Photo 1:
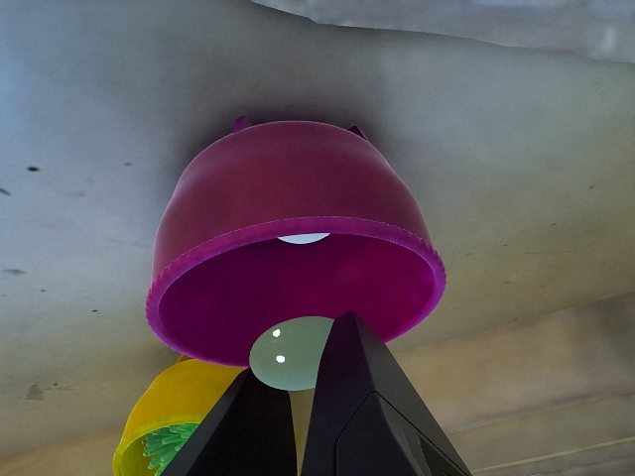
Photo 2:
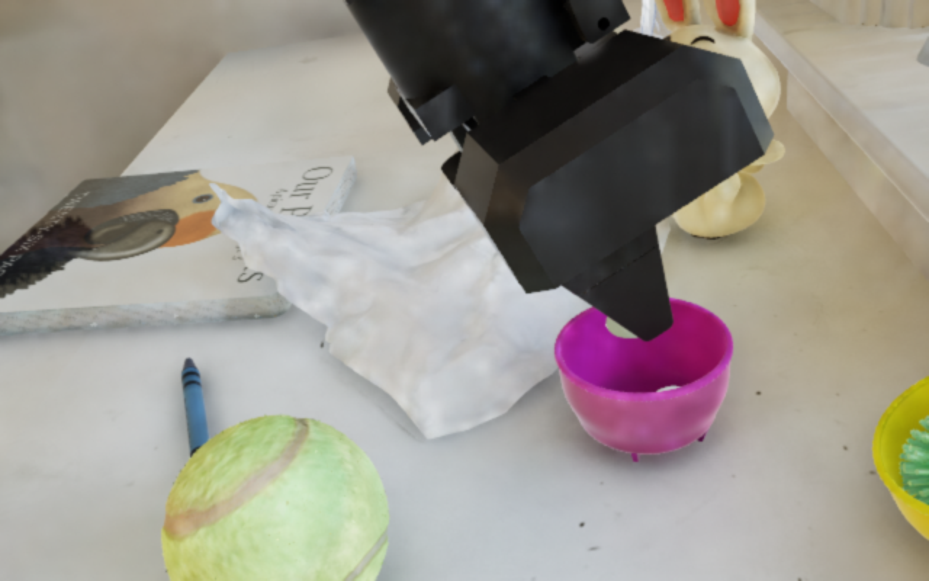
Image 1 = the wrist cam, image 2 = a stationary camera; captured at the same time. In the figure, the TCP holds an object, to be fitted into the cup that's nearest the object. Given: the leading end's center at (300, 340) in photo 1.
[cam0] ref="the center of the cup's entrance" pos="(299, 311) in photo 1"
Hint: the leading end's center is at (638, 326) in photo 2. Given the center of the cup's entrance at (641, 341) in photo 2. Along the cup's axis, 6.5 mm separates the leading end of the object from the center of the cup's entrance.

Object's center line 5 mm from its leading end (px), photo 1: (304, 363)
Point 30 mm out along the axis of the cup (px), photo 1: (319, 467)
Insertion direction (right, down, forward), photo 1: [-0.13, -0.83, 0.54]
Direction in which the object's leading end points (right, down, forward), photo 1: [-0.19, -0.74, 0.65]
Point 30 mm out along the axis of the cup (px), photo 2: (636, 264)
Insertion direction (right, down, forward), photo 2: [0.15, 0.85, 0.51]
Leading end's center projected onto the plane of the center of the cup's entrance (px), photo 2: (639, 342)
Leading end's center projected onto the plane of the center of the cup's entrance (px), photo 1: (296, 310)
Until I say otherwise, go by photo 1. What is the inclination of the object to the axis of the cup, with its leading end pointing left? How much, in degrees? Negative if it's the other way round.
4.0
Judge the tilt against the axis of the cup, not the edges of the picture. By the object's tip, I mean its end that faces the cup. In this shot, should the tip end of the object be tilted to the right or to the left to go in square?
It should be tilted to the right.
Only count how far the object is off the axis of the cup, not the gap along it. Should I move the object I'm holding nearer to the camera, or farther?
I should move it farther.
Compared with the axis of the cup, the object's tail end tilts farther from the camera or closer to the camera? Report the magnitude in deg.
Closer, 8.3°
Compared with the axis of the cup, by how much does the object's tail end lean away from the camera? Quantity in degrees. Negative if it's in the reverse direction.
-8.3
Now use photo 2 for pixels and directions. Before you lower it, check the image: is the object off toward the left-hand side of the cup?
Yes
